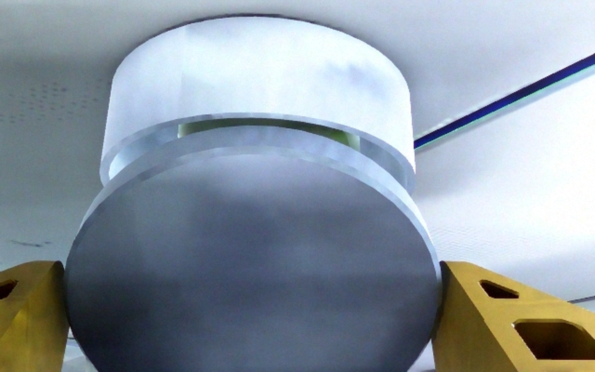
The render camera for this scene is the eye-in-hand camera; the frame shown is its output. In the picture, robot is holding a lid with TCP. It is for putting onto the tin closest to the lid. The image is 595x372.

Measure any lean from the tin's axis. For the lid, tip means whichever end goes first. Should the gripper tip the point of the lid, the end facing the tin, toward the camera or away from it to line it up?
Toward the camera
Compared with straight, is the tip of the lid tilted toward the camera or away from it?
The tip is tilted 34.8° away from the camera.
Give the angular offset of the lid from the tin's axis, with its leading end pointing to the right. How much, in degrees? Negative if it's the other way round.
-0.3
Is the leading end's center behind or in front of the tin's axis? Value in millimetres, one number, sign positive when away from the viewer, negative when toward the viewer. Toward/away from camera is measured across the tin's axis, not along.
-3.2
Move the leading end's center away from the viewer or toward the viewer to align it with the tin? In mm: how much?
Away, 3.2 mm
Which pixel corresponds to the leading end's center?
(256, 285)
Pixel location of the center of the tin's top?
(259, 190)
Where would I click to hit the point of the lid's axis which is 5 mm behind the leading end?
(255, 303)
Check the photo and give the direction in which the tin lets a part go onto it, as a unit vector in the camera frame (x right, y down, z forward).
[0.01, -0.92, 0.40]
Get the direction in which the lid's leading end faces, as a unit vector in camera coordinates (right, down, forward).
[-0.04, -0.52, 0.85]
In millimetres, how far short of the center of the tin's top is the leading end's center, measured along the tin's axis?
21.3 mm
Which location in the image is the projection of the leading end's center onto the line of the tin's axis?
(256, 290)
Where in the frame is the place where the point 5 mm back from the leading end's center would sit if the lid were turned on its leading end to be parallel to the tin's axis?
(255, 311)
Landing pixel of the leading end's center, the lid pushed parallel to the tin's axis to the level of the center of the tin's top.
(259, 184)
